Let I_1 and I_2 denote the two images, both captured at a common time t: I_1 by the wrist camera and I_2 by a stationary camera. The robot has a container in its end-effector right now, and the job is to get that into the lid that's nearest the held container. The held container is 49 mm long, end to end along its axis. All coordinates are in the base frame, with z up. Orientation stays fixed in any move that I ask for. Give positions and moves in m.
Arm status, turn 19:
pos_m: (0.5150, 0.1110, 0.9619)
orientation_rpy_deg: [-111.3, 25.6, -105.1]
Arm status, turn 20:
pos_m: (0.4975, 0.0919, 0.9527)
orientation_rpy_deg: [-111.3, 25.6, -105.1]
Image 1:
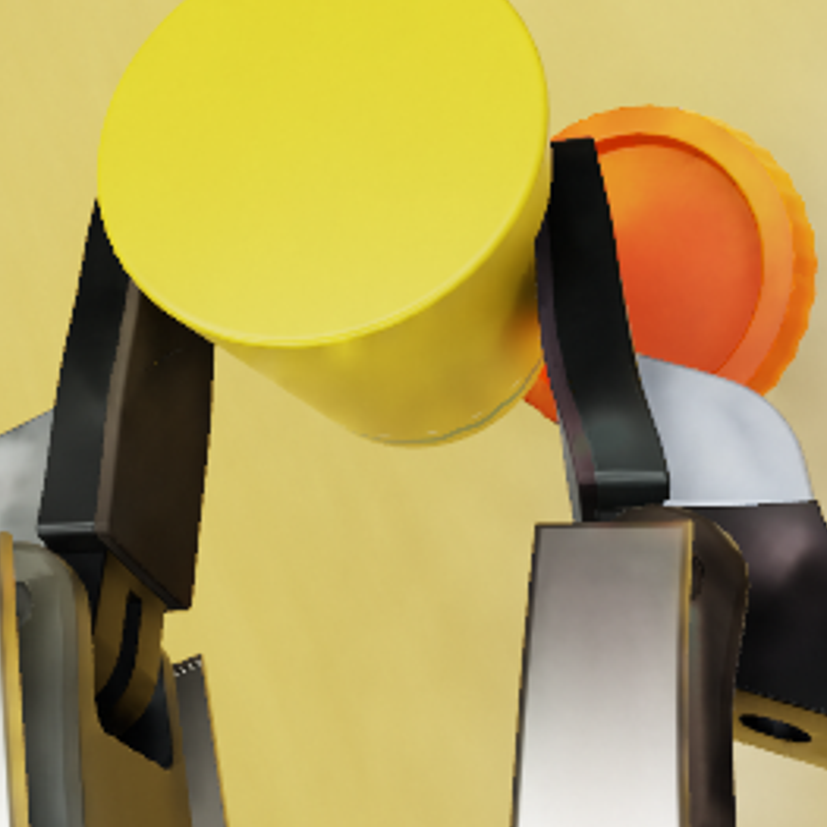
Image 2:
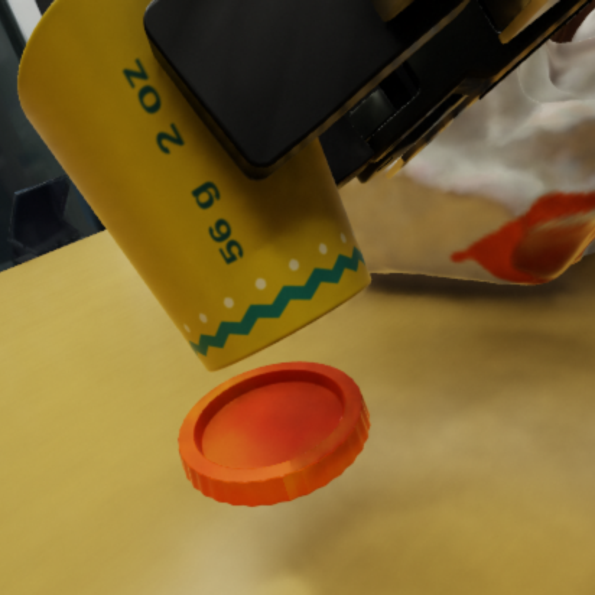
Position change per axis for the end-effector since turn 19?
(-0.0175, -0.0191, -0.0092)
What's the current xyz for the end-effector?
(0.4975, 0.0919, 0.9527)
